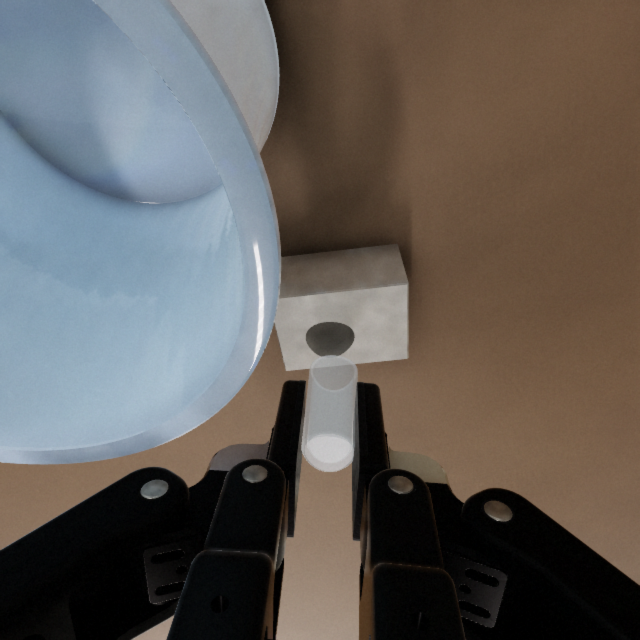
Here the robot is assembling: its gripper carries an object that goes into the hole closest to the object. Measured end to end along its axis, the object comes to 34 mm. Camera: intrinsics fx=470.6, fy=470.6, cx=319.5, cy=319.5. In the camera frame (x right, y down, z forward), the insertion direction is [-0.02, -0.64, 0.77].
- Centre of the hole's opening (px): (329, 339)
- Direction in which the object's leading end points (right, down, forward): [0.06, -0.53, 0.85]
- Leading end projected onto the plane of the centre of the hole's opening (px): (331, 340)

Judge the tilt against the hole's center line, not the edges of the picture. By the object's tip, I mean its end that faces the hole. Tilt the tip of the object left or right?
Left

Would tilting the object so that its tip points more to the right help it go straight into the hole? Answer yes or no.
no

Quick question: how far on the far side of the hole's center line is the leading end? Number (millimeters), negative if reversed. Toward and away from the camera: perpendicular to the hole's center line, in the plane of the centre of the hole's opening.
0.4

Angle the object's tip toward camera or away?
toward
